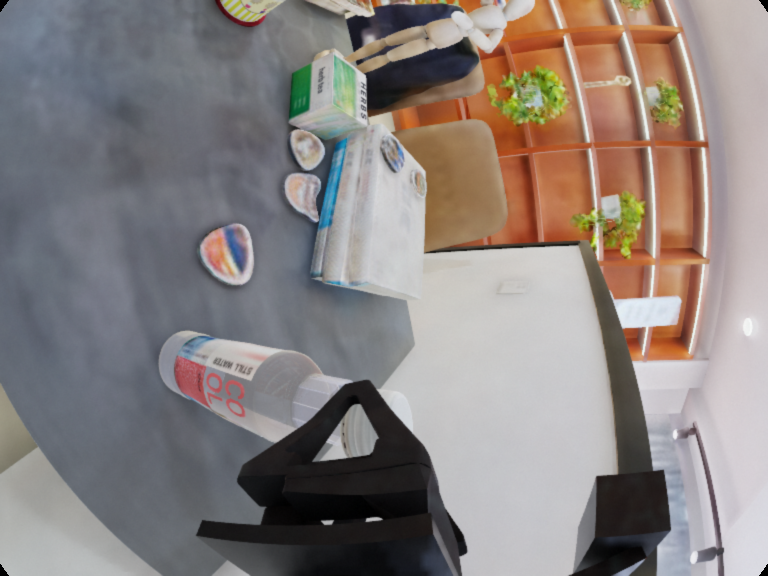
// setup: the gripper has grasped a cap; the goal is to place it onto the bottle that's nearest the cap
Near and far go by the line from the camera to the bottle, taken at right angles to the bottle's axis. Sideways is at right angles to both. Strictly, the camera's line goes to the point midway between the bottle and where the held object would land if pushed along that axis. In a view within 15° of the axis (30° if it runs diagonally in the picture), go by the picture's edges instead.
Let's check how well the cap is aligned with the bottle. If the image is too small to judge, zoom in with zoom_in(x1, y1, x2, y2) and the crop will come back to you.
zoom_in(270, 350, 430, 510)
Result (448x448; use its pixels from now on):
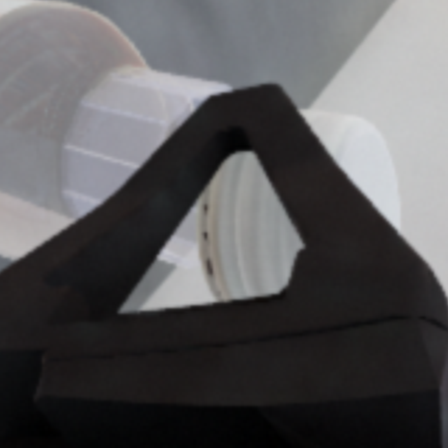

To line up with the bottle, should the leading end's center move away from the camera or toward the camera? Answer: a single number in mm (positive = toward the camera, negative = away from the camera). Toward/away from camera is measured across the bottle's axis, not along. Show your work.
Leading end at (246, 220), bottle at (208, 177)
Gap along the axis ≈ 5.7 mm
Pushed straight on, it lands at (222, 214)
Its miss has a component of 23.1 px away from the camera
Scale that way ≈ 3.01 px/mm
Offset = 23.1 / 3.01 = 7.7 mm
Final answer: 7.7

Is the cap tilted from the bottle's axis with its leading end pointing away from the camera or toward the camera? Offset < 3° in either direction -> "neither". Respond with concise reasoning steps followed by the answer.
If it were straight, the cap would be seen about 58° from end-on
It's seen about 63° from end-on
Its back end leans 63 - 58 = 5° away from the camera, so its leading end points toward the camera
Final answer: Toward

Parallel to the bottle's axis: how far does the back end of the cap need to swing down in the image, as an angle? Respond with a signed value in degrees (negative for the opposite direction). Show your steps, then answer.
Leading end at (246, 220)
10 mm back along its center line: (294, 221)
If it were straight, that would be at (291, 231)
The difference has a component of 10.4 px up in the image
At about 5.27 px/mm, that's 10.4 / 5.27 = 2.0 mm
Its back end leans asin(2.0 / 10) = 12° that way, so its leading end points down in the image
Final answer: 12
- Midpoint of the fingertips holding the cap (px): (287, 176)
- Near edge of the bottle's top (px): (149, 159)
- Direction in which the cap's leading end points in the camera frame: [-0.92, 0.16, 0.36]
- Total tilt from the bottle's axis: 12°
